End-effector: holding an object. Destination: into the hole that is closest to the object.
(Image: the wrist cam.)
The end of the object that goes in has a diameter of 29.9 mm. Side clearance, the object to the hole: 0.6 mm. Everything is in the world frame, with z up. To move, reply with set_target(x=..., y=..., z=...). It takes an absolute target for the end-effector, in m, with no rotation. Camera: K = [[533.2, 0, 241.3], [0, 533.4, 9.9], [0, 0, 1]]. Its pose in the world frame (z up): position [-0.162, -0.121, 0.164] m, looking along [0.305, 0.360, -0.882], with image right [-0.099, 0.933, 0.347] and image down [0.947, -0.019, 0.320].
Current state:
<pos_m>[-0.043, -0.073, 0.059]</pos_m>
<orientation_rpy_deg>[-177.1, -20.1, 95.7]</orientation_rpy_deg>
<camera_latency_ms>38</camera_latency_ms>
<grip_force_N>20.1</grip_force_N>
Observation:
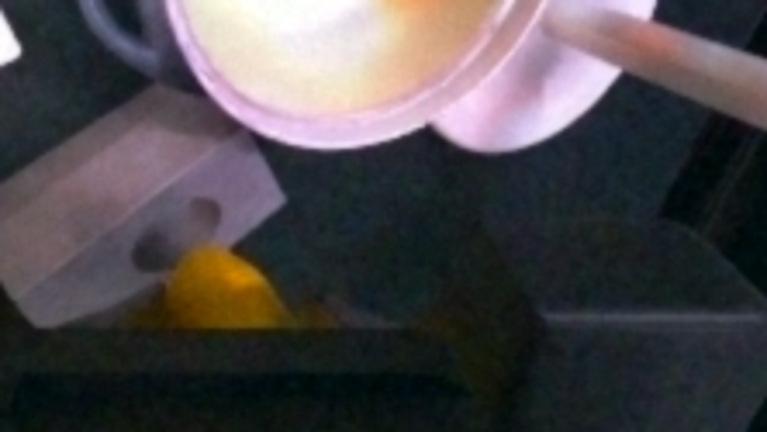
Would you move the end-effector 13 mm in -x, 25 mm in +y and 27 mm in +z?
set_target(x=-0.056, y=-0.048, z=0.086)
